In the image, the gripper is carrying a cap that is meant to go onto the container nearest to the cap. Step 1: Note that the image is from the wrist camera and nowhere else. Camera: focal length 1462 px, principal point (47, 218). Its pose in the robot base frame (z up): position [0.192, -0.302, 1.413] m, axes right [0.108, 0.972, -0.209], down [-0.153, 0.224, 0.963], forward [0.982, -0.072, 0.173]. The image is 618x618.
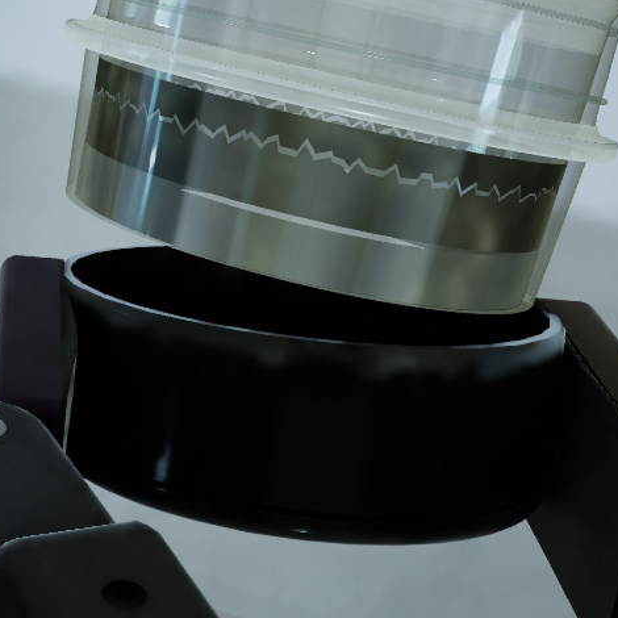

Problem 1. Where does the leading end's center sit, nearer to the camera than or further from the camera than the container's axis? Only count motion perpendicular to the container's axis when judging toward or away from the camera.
Further
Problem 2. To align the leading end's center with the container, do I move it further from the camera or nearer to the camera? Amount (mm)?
Nearer, 8.9 mm
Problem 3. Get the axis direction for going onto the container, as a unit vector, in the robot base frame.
[0.00, 0.00, -1.00]
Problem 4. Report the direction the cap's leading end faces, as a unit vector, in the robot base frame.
[0.02, -0.13, -0.99]
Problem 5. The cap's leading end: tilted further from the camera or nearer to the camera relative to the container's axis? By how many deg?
0°
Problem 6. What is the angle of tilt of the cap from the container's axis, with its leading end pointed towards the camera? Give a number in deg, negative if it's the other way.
0
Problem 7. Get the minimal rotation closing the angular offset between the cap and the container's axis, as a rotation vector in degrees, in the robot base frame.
[7, 1, 0]
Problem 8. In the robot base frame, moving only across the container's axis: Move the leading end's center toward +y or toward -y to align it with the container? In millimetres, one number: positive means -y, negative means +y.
3.1
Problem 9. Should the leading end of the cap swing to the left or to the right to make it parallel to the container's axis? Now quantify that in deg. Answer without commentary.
Right, 7°
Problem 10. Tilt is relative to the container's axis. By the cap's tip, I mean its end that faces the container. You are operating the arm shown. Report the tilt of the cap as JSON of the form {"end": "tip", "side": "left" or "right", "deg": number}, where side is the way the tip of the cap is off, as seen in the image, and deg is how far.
{"end": "tip", "side": "left", "deg": 7}
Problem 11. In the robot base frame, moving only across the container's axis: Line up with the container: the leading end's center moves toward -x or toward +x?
-x
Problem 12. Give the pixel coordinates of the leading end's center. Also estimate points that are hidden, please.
(304, 288)
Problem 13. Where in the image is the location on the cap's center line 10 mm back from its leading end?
(294, 377)
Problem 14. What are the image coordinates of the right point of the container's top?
(534, 299)
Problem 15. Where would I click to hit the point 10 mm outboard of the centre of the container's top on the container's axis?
(271, 332)
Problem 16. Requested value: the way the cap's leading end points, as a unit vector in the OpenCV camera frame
[0.08, -0.99, -0.14]
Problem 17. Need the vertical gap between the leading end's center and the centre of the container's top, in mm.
6.2 mm
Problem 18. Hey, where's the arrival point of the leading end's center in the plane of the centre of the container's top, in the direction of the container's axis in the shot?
(318, 234)
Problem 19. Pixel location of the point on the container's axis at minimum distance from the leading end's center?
(280, 298)
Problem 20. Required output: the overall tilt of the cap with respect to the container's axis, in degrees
7°
